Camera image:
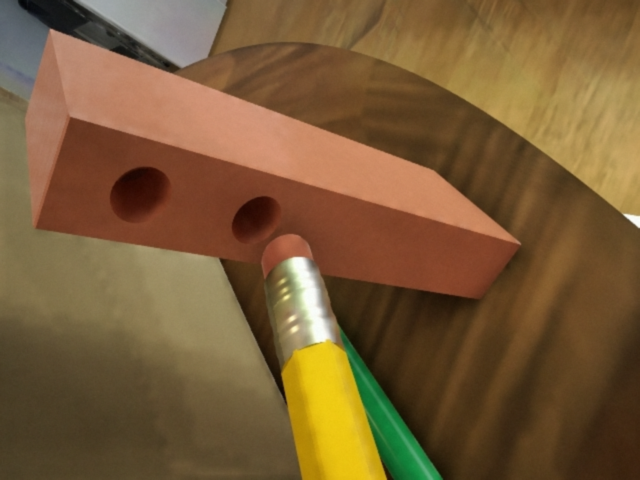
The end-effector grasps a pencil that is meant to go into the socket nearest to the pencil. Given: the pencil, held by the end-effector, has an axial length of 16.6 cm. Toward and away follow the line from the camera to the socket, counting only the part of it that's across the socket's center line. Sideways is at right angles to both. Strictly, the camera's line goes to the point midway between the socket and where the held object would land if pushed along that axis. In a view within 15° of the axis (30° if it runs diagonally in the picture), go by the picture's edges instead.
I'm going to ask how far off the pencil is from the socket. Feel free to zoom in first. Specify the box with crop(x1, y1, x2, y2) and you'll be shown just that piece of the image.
crop(100, 120, 450, 470)
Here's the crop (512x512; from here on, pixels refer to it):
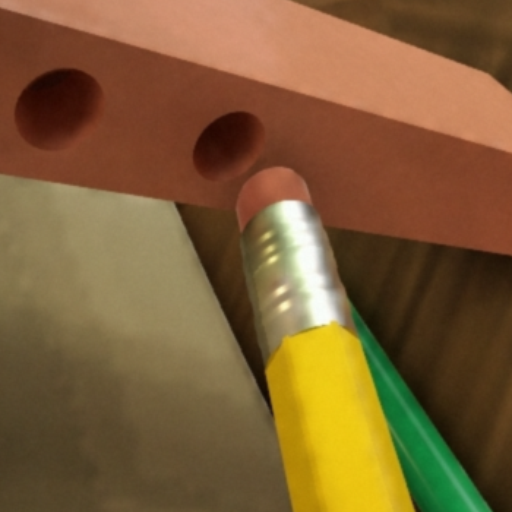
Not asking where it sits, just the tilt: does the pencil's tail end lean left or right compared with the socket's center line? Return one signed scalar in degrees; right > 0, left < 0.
-12
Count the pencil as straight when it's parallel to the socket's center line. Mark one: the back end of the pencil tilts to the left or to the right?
left
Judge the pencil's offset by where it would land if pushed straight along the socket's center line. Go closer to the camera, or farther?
Farther.
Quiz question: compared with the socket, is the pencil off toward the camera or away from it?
Toward it
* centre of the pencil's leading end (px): (269, 191)
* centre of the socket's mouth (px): (229, 147)
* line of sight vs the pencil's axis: 42 degrees
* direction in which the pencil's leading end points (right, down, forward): [-0.22, -0.63, 0.74]
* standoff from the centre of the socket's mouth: 11.1 mm
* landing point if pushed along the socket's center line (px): (228, 126)
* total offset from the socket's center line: 2.6 mm
